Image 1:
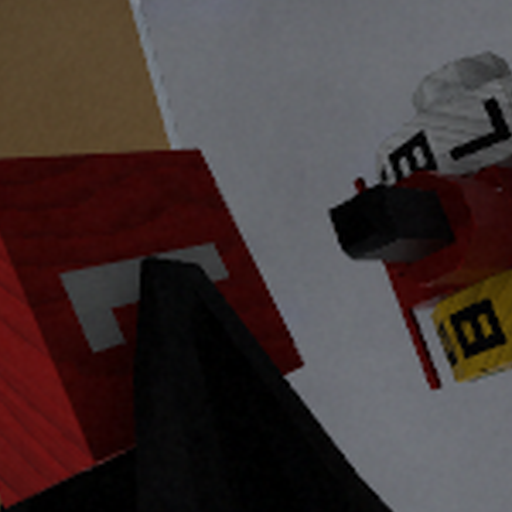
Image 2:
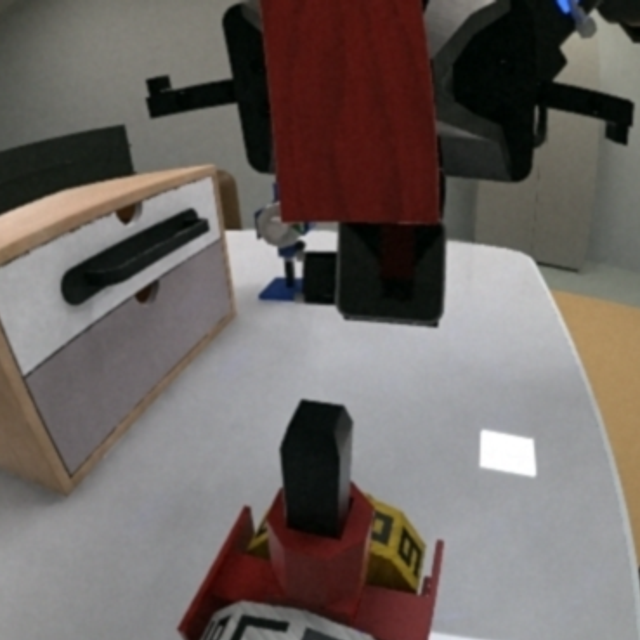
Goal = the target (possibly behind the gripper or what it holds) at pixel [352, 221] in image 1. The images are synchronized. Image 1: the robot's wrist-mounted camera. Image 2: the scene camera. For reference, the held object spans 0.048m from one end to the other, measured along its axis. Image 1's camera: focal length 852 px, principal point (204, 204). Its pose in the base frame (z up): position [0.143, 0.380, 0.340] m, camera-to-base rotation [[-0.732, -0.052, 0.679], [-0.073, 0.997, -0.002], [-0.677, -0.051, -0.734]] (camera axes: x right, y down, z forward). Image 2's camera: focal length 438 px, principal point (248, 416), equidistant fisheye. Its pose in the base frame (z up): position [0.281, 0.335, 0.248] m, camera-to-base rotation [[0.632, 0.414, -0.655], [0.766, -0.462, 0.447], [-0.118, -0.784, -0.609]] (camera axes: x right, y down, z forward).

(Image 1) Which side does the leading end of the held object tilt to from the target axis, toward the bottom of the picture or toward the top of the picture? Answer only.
up

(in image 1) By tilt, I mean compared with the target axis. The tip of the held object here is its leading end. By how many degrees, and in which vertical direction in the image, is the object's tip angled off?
8° up

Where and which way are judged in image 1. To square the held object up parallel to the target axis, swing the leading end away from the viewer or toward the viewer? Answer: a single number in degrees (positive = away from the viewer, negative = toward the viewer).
-6

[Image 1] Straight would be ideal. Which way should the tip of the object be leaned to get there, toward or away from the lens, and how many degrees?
Toward the lens, 6°

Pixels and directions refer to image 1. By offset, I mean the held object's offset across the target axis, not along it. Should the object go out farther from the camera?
No

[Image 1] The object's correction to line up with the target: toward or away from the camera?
Toward

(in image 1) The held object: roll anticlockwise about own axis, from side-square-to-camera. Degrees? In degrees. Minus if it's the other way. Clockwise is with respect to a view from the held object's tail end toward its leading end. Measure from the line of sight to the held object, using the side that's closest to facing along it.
14

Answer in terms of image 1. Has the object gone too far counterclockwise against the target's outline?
Yes

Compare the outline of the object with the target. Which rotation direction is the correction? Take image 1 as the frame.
Clockwise

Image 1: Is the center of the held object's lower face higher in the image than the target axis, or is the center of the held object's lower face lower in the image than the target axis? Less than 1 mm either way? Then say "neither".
lower

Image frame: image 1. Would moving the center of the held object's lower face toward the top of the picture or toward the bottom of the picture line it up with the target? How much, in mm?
10.9 mm up
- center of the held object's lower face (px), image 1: (211, 277)
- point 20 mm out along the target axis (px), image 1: (291, 217)
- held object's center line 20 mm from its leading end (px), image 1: (133, 297)
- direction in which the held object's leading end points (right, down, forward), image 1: [0.60, -0.08, 0.80]
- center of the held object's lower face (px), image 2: (372, 215)
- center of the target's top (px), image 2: (316, 414)
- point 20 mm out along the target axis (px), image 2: (312, 318)
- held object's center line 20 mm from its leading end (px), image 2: (364, 95)
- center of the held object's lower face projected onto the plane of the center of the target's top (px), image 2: (368, 396)
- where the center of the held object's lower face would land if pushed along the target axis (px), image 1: (331, 275)
